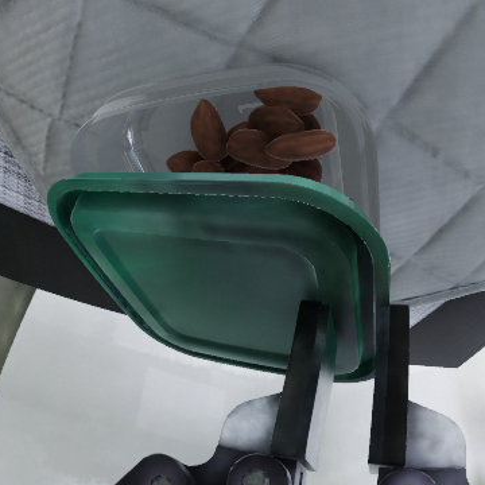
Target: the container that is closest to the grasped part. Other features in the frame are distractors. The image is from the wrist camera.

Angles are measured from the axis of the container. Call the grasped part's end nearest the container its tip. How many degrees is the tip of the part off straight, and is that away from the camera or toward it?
8°, toward the camera
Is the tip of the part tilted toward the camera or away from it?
toward
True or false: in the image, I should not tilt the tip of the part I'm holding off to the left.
False
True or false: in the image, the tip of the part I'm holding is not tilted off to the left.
True
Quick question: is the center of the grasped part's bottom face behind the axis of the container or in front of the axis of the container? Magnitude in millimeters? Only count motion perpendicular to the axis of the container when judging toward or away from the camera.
behind, 8 mm
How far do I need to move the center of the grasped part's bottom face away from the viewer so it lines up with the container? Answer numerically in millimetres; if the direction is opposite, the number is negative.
-8
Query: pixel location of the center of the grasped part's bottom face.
(225, 289)
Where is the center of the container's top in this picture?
(233, 233)
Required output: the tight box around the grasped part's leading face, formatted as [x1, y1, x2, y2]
[44, 171, 378, 369]
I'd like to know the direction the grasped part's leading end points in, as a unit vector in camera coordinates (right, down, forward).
[0.20, -0.71, 0.68]
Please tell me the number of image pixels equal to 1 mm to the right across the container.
3.4
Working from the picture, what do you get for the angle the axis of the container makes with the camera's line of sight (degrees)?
45°
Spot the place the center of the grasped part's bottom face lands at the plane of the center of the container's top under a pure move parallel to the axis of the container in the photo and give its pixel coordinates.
(231, 252)
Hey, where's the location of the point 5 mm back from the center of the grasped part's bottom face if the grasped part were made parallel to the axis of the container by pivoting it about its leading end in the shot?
(223, 303)
